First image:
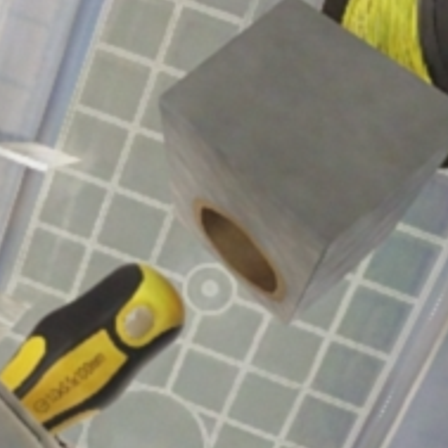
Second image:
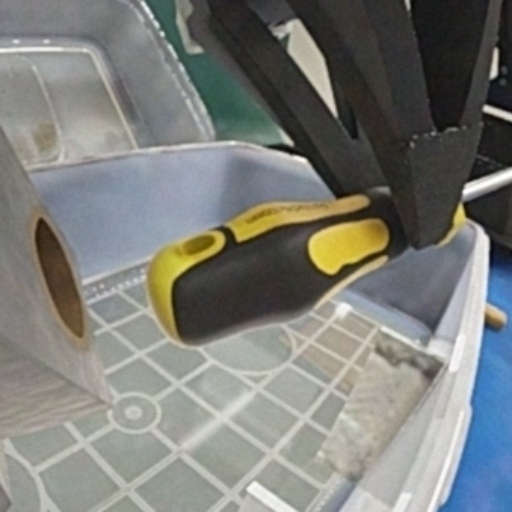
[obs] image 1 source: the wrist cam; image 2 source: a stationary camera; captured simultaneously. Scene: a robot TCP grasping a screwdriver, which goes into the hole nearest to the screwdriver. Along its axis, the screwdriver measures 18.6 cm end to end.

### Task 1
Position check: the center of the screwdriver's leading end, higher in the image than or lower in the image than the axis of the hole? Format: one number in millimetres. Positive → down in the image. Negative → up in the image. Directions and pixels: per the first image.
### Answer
-4.4

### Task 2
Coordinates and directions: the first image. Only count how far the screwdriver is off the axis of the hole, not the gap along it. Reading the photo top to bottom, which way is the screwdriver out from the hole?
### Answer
Toward the top

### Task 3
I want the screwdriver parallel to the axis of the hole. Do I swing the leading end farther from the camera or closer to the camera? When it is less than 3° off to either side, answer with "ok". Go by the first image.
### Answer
ok

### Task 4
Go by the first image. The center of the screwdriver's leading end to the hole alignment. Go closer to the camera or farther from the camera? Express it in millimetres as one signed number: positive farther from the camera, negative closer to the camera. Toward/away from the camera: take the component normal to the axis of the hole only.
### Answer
-13.4

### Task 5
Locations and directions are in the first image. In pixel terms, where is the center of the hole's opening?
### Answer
(236, 250)

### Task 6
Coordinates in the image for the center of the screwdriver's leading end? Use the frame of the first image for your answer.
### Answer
(170, 283)

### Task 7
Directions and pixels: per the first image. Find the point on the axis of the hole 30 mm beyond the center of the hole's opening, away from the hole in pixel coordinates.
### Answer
(143, 329)

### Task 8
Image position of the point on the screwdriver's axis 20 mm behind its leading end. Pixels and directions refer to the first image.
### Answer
(112, 332)

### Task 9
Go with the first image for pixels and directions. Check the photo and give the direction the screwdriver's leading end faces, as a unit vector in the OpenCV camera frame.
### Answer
[0.77, -0.62, 0.13]

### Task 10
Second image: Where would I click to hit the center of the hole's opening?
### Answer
(61, 277)

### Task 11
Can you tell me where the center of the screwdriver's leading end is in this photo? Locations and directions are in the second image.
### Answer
(150, 308)

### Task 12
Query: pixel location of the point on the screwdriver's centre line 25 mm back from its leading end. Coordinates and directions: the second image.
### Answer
(253, 272)

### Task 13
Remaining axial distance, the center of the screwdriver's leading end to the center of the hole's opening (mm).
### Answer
15.6 mm

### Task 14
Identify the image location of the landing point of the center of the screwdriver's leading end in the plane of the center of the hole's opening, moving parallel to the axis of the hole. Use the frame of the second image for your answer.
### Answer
(85, 330)

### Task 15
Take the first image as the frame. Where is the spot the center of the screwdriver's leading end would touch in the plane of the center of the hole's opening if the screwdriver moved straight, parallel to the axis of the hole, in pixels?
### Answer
(214, 246)

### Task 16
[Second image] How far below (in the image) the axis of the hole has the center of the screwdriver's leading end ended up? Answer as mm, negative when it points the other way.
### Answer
+12.6

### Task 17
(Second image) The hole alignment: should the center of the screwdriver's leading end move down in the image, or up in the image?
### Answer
up

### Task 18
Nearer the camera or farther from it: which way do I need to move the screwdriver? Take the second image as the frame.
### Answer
Nearer the camera.

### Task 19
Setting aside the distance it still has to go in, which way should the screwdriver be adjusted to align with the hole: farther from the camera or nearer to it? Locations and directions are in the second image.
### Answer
Nearer
